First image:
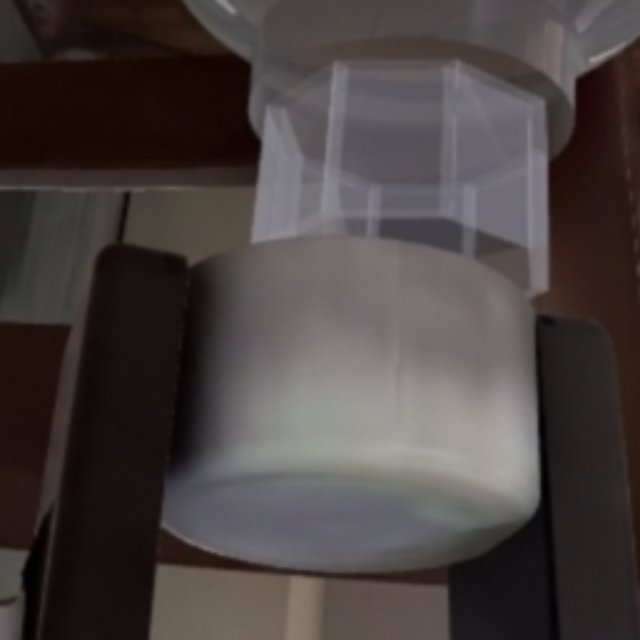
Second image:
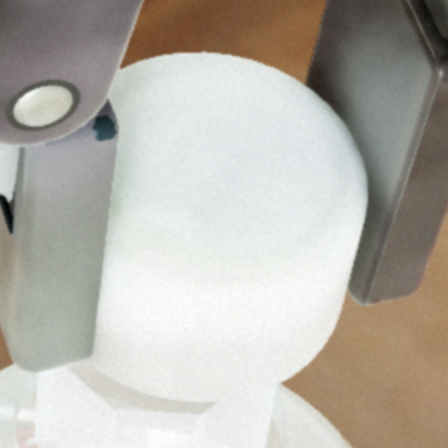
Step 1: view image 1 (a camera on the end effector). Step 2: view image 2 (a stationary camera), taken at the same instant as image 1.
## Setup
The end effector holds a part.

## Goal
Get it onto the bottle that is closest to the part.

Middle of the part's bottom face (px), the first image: [346, 326]
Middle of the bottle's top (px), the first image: [403, 270]
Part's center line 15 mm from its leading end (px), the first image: [341, 503]
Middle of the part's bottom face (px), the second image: [192, 271]
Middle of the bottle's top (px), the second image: [161, 329]
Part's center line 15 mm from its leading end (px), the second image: [211, 178]
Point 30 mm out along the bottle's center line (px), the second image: [186, 108]
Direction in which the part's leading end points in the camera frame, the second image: [-0.17, 0.63, 0.75]
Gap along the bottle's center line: 4.6 mm
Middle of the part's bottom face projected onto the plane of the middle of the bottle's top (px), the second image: [188, 302]
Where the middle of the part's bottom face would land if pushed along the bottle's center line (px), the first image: [350, 274]
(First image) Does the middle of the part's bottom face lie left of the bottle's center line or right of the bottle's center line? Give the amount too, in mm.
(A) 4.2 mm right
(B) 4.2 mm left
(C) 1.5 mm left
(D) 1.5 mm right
B
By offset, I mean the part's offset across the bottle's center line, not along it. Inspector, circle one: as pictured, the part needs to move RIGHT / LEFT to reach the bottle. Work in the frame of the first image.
Right
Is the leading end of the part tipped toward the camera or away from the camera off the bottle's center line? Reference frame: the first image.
Away
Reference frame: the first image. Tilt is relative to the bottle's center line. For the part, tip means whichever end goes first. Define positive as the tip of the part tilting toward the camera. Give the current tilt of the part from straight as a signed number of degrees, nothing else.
-6
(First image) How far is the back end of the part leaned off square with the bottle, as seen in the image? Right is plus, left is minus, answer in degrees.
2°
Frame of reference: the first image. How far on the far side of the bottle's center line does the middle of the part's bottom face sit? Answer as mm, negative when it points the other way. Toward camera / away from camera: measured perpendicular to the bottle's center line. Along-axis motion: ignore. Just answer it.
1.5
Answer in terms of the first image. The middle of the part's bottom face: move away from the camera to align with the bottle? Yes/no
No
